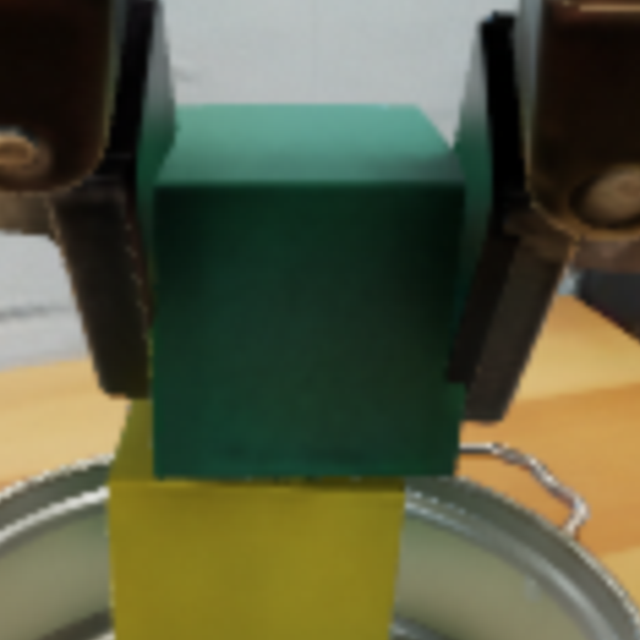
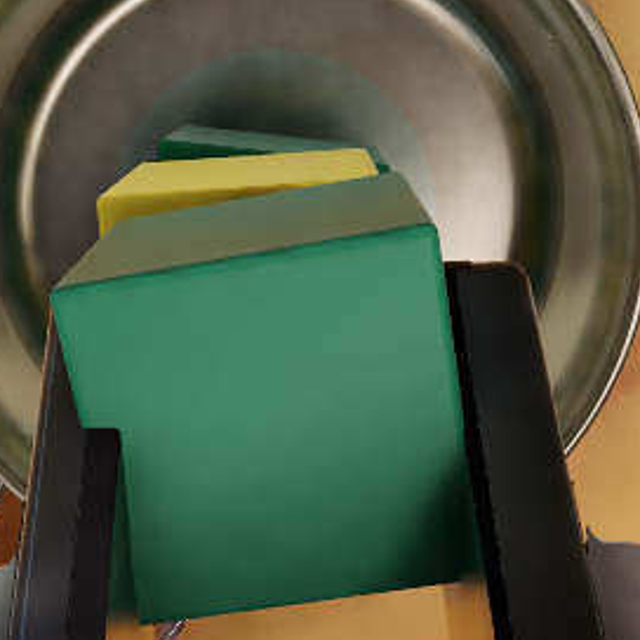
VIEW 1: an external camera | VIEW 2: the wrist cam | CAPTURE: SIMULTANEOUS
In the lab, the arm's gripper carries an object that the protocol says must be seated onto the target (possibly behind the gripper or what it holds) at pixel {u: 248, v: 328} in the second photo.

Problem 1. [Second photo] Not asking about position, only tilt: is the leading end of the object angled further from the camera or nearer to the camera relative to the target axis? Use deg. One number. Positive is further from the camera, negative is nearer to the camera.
-0.7

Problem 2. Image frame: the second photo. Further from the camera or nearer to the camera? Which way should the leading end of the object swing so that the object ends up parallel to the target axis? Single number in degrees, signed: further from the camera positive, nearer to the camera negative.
0.7

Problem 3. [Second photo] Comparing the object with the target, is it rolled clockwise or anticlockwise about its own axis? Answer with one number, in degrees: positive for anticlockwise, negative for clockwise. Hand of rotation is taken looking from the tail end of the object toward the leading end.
6.4

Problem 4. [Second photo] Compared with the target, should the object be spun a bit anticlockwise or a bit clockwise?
clockwise

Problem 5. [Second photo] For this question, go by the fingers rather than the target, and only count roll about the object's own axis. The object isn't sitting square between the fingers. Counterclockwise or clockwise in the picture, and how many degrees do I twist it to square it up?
Clockwise, 7.3°

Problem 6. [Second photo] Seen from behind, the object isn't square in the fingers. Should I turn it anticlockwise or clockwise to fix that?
clockwise
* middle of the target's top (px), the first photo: [262, 415]
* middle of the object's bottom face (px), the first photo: [294, 409]
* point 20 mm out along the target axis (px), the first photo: [265, 235]
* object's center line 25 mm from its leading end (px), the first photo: [299, 178]
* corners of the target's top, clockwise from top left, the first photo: [142, 352], [392, 362], [408, 494], [103, 479]
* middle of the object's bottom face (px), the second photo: [280, 335]
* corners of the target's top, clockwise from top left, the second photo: [93, 195], [385, 176], [395, 452], [123, 466]
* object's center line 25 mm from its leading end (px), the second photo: [274, 421]
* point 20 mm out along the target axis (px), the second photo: [237, 388]
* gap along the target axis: 1 mm
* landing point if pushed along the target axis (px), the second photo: [281, 332]
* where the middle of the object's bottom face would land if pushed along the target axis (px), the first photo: [293, 419]

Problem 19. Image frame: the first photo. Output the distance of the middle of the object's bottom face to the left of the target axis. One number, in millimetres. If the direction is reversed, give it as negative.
-3
